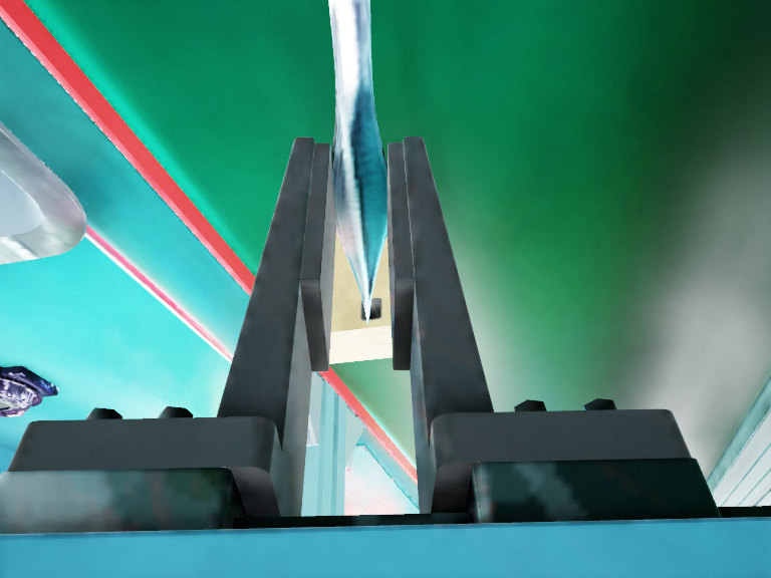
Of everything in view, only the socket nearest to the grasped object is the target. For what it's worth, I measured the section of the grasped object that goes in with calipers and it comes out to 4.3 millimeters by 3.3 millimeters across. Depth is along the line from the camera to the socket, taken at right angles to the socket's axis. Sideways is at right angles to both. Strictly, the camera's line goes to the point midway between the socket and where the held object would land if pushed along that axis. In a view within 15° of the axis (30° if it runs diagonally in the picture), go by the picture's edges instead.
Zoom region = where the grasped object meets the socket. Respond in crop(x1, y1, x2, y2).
crop(290, 260, 430, 400)
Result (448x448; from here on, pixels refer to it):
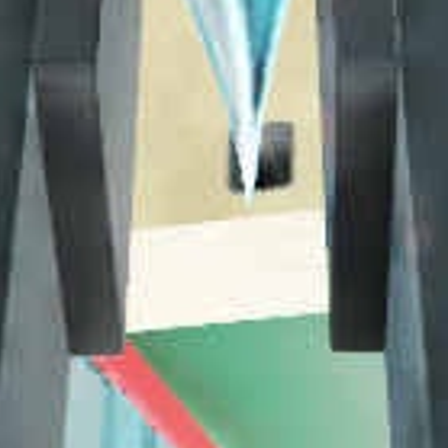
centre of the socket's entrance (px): (260, 157)
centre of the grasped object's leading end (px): (248, 191)
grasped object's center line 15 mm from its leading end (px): (243, 102)
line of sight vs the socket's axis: 33.6 degrees
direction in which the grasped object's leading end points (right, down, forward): [0.00, 0.55, 0.83]
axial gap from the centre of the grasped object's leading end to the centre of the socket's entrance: 7.8 mm
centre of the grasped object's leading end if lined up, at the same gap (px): (240, 116)
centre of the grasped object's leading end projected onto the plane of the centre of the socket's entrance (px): (268, 230)
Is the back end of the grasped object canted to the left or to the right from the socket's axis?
right
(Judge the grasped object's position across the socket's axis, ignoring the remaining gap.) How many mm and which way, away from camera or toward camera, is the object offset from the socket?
7.9 mm toward the camera.
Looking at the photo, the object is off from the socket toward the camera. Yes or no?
Yes
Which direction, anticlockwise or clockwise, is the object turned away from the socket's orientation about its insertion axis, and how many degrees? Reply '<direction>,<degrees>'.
anticlockwise,11.2
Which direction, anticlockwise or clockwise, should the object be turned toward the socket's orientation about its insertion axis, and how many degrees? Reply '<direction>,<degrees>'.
clockwise,11.2
